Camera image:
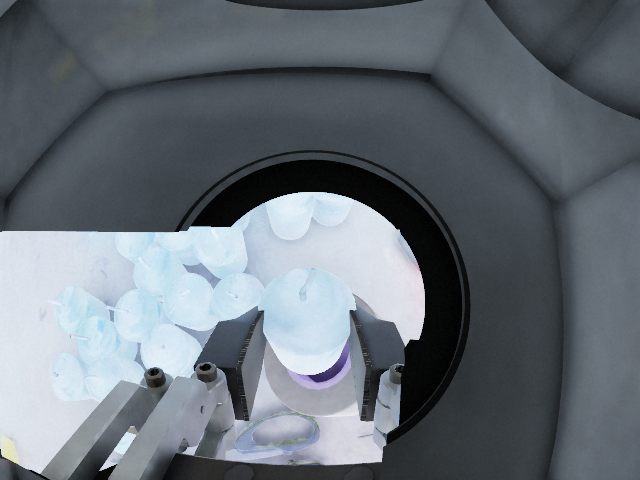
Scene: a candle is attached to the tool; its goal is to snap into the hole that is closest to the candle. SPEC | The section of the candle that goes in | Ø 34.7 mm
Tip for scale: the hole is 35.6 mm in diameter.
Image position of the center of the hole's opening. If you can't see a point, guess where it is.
(317, 349)

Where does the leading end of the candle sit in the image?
(308, 343)

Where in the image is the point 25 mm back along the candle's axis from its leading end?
(307, 323)

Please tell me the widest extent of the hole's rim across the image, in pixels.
66

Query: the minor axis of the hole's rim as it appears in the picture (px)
58

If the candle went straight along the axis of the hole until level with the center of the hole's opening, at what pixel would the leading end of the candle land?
(320, 348)

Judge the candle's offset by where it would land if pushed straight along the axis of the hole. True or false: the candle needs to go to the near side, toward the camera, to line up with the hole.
False

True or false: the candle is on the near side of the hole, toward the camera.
True

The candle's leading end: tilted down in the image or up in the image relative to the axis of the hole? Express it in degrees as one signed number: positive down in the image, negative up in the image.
18

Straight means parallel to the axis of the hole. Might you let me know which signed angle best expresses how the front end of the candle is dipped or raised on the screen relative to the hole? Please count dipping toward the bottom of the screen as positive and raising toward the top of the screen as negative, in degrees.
+18°

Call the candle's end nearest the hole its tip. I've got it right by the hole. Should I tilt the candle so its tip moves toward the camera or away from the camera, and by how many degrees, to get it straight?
Tip toward the camera, 23°

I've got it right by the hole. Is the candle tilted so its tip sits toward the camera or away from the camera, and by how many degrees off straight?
Tip away from the camera, 23°

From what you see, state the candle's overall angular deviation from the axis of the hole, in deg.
28

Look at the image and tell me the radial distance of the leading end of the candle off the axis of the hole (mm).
1.7
